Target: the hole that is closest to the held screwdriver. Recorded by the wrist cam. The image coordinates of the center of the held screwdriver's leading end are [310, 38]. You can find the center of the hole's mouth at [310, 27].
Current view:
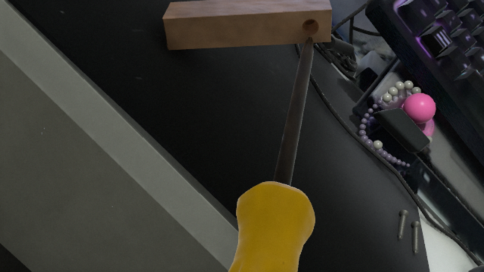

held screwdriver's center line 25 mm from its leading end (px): [305, 64]
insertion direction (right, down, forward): [0.05, -0.57, 0.82]
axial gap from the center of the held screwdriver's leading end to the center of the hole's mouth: 0.6 mm
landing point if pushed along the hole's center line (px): [310, 37]
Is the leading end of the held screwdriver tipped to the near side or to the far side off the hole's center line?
near side
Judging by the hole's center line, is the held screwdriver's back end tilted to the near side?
no
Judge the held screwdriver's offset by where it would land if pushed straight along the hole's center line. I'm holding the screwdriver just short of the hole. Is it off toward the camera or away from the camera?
It's off away from the camera.
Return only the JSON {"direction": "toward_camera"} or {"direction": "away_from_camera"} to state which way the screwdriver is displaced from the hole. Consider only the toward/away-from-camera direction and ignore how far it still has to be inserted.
{"direction": "away_from_camera"}
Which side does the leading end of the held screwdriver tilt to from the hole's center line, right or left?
right
